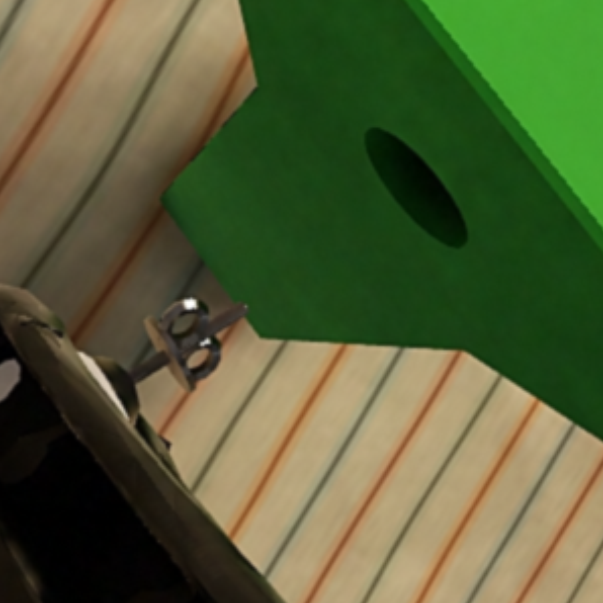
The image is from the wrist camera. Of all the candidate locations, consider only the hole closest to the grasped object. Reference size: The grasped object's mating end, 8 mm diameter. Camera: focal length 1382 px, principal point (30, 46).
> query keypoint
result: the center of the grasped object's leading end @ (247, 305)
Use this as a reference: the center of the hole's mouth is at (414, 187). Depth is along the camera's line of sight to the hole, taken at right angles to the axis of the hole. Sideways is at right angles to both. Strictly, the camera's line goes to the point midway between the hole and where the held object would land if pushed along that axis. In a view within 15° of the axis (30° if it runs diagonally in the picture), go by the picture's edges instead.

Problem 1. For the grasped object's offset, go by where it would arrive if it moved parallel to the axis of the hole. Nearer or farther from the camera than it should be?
nearer
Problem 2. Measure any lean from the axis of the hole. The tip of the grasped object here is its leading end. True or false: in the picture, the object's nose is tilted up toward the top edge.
False
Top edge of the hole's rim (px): (367, 129)
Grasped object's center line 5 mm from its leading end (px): (174, 351)
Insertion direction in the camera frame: [0.81, -0.56, 0.17]
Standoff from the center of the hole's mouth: 13.5 mm
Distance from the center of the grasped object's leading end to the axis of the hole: 3.9 mm
